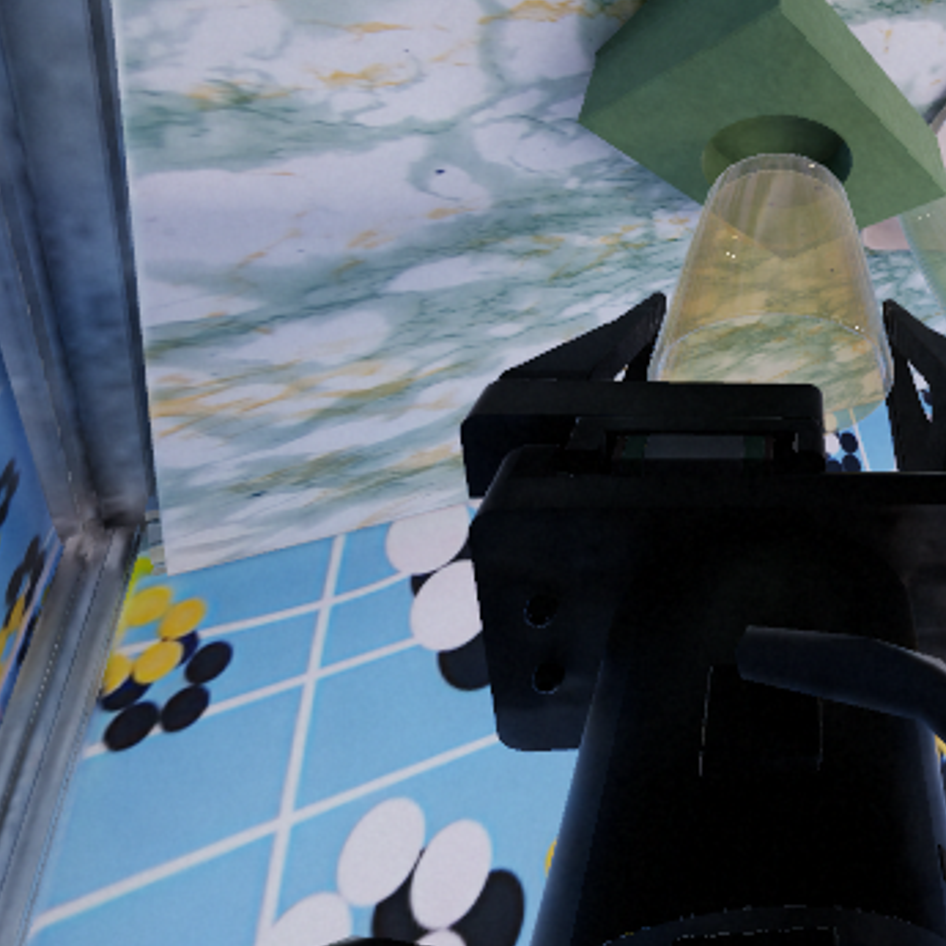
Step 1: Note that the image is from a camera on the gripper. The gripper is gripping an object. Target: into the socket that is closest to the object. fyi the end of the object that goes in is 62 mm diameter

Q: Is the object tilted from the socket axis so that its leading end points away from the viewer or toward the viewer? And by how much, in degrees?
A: 11° away
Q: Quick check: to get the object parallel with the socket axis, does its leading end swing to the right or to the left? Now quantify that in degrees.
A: 1° left
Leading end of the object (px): x=777, y=202
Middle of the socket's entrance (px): x=777, y=165
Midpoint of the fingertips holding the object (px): x=776, y=312
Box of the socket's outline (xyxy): [701, 114, 852, 208]
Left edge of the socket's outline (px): x=701, y=165
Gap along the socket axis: 24.2 mm
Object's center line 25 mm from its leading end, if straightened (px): x=777, y=257
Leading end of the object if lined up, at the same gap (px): x=777, y=211
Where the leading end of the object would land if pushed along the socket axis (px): x=778, y=156
